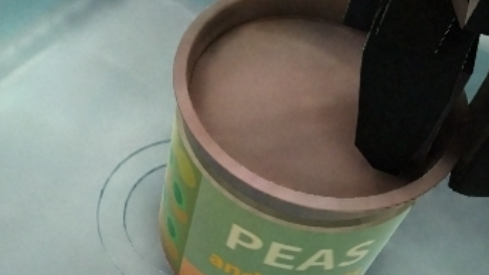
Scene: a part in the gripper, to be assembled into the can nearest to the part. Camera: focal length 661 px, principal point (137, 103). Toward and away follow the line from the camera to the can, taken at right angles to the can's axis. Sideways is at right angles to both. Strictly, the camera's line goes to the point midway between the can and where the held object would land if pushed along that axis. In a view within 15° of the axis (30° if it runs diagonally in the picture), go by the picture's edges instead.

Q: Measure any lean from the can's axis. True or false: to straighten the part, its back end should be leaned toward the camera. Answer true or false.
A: false
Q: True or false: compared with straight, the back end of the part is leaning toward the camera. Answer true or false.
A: true
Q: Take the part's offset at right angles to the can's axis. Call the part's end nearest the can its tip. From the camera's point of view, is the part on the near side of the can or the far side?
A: The near side.
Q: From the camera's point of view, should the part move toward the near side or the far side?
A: Toward the far side.
